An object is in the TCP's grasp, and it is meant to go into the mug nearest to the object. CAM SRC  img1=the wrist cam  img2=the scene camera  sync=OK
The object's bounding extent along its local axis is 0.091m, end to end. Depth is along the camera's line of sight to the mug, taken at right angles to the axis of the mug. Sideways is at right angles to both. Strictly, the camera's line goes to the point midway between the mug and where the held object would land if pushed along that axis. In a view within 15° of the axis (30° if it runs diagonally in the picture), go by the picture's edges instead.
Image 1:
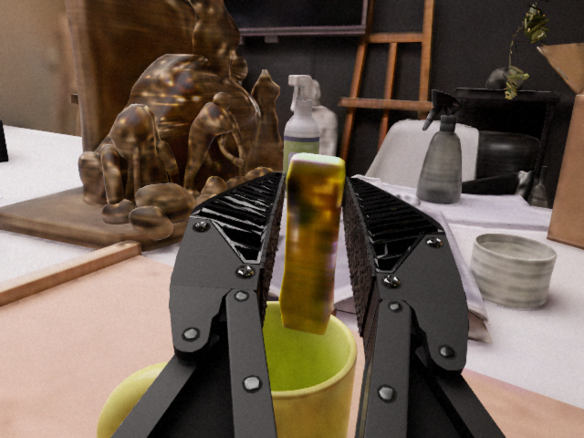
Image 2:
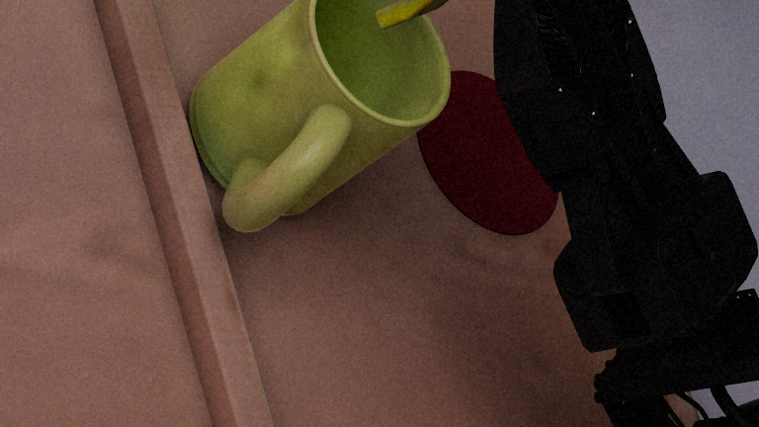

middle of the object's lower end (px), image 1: (304, 327)
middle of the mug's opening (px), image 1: (277, 339)
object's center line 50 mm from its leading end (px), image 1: (310, 245)
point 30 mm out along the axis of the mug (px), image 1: (279, 284)
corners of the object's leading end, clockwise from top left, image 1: (285, 317), (327, 325), (324, 337), (281, 329)
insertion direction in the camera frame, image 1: [-0.04, 0.95, 0.31]
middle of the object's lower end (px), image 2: (390, 16)
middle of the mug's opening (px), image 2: (382, 45)
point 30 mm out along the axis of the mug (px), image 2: (425, 12)
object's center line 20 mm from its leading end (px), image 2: (424, 2)
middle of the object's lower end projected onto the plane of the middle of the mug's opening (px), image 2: (386, 19)
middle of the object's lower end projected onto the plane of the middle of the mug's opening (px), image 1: (304, 331)
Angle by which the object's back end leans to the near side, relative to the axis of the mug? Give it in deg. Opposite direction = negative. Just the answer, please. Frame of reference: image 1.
+12
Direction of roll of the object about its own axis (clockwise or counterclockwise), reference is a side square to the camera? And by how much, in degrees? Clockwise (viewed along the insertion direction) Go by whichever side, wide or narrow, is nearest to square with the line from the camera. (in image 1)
clockwise, 9°
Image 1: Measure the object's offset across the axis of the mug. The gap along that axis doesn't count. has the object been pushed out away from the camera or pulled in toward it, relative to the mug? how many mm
pushed out away from the camera, 8 mm
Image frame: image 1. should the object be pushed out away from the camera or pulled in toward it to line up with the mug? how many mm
pulled in toward the camera, 8 mm
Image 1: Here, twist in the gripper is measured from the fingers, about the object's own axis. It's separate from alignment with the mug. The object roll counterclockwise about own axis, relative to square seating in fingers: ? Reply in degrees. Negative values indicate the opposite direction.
-11
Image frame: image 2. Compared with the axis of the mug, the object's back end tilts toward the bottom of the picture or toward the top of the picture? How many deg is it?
down, 12°
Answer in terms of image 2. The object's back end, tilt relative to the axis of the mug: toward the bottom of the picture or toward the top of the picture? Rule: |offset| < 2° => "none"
down
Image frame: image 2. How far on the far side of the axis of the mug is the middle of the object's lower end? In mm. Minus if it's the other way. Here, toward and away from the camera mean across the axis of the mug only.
+13
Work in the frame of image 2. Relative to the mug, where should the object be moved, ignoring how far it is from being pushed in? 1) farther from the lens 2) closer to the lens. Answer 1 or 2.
2
